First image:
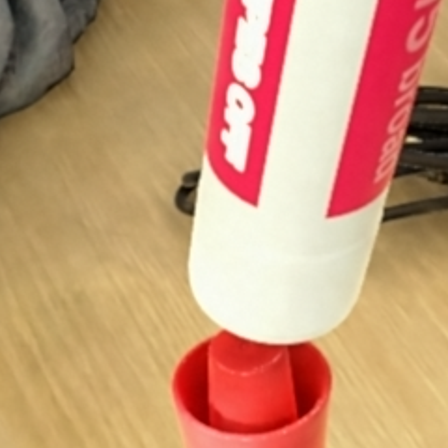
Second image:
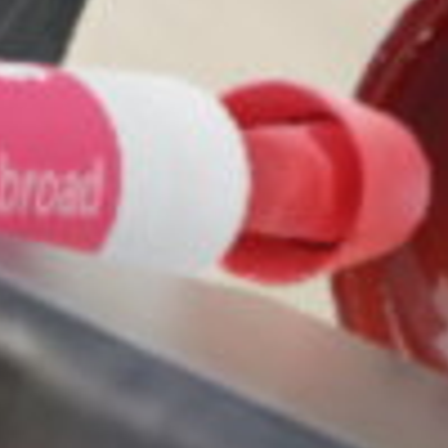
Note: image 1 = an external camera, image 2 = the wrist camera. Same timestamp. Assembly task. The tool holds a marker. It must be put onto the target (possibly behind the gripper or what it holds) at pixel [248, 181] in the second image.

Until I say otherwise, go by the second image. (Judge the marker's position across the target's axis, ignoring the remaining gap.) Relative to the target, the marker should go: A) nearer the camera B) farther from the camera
A

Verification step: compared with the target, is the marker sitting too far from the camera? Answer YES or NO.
YES

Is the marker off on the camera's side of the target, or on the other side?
the other side

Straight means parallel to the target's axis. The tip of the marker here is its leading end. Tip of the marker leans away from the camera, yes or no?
No

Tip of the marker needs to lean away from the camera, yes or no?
Yes

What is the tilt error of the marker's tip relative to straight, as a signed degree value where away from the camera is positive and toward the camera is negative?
-12°
